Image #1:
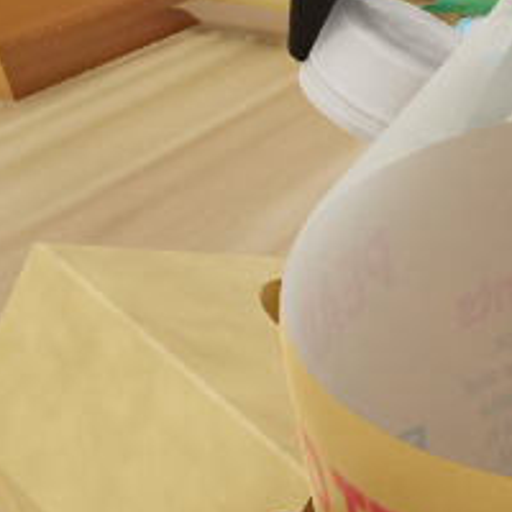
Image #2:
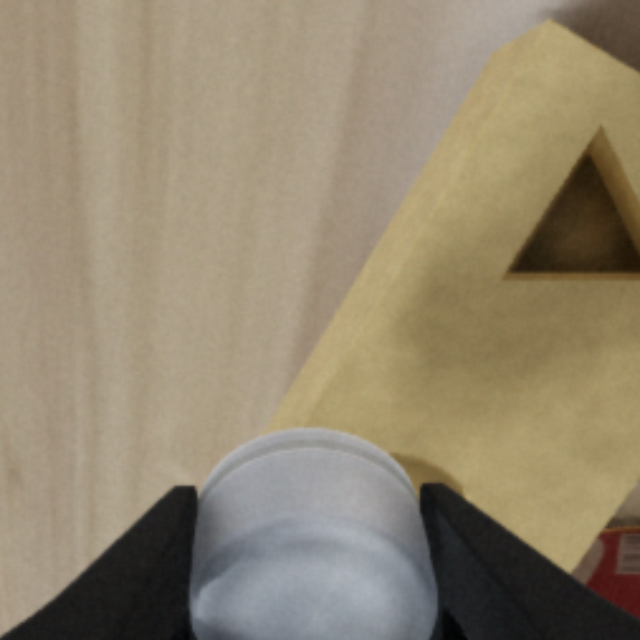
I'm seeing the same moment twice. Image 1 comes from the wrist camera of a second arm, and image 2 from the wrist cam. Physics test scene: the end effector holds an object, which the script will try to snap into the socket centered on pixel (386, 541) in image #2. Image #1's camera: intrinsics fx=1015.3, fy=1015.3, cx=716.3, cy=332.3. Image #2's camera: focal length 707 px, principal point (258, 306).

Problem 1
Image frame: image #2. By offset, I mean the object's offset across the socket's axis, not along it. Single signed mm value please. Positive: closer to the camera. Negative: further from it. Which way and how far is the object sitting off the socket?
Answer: 22.6

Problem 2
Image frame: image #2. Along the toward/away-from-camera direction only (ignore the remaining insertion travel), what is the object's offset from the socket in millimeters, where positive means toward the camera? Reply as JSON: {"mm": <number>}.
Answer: {"mm": 22.6}

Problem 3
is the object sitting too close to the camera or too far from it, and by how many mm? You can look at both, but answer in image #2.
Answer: too close to the camera, 22.6 mm

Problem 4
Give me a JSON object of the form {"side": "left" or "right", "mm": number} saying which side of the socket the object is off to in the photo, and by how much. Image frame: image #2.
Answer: {"side": "left", "mm": 11.4}

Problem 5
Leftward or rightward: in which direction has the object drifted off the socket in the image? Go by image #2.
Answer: Leftward

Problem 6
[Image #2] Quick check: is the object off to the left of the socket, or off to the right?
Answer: It's off to the left.

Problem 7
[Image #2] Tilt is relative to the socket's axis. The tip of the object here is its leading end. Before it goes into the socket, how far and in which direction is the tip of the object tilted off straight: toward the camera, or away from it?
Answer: 13° toward the camera

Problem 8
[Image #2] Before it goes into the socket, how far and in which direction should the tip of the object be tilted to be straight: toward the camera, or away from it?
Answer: 13° away from the camera
